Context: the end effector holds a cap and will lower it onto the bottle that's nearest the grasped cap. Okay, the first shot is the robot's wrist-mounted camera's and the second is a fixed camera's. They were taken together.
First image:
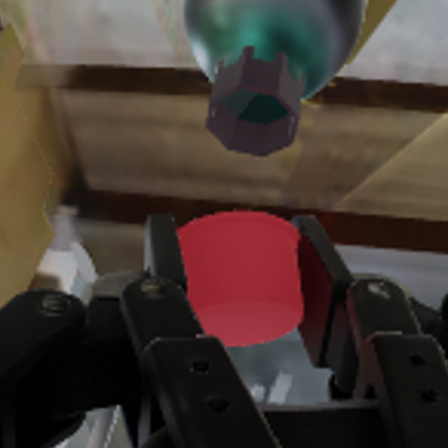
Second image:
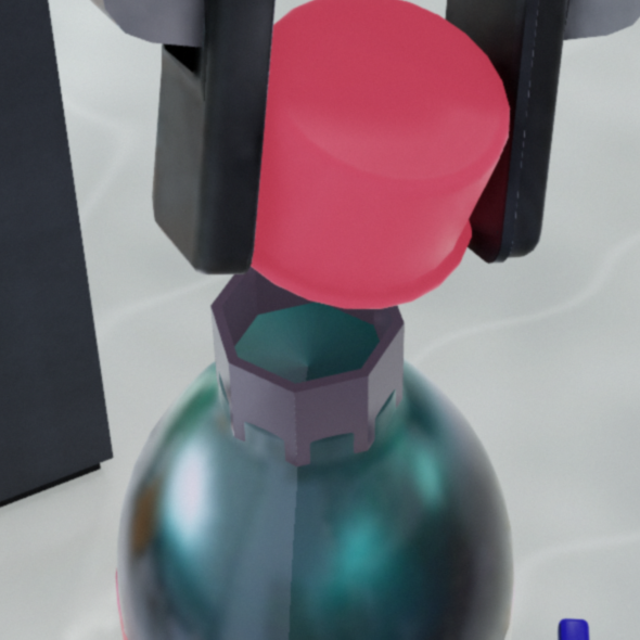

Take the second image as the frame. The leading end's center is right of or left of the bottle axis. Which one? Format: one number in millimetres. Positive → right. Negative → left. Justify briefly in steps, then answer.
Leading end at (337, 198), bottle at (305, 313)
Gap along the axis ≈ 33.7 mm
Pushed straight on, it lands at (337, 368)
Its miss has a component of 31.5 px right
Scale that way ≈ 7.54 px/mm
Offset = 31.5 / 7.54 = 4.2 mm
Answer: 4.2
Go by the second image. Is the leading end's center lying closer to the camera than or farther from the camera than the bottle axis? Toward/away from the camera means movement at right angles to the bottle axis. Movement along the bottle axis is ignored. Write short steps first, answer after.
The second image: leading end at (337, 198), bottle at (305, 313)
The first image: leading end at (233, 246), bottle at (251, 122)
Let g be the gap along the axis, d the offset away from the second image's camera, and s the offset to the right in the second image
s ≈ 4.2 mm
In the second image it looks 13.7 mm out along the axis: 0.62 g + 0.78 d - 0.01 s = 13.7
In the first image it looks 30.2 mm out along the axis: 0.68 g - 0.71 d + 0.2 s = 30.2
Solving: g = 33.6 mm, d = -9.1 mm
Answer: closer
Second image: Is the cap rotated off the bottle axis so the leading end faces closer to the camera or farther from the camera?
farther
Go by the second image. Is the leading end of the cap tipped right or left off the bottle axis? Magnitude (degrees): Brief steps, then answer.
Leading end at (337, 198)
20 mm back along its center line: (384, 90)
If it were straight, that would be at (337, 81)
The difference has a component of 46.6 px right
At about 8.9 px/mm, that's 46.6 / 8.9 = 5.2 mm
Its tail end leans asin(5.2 / 20) = 15° that way, so its leading end points left
Answer: 15° left
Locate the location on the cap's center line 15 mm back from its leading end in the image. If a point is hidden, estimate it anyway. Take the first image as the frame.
(237, 301)
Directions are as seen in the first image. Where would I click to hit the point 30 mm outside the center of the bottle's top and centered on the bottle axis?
(235, 207)
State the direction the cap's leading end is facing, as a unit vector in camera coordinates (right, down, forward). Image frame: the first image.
[0.03, -0.82, 0.57]
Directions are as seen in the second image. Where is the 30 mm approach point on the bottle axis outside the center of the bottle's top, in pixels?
(303, 162)
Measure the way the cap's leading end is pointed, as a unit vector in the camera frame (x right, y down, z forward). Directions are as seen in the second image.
[-0.20, 0.60, 0.78]
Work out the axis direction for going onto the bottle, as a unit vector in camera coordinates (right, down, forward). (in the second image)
[0.06, 0.65, 0.75]
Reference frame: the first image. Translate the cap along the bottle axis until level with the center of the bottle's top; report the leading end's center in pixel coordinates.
(251, 150)
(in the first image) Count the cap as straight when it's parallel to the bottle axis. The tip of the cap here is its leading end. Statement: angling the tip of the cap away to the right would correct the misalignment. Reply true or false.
true
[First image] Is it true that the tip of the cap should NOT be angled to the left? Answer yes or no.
yes
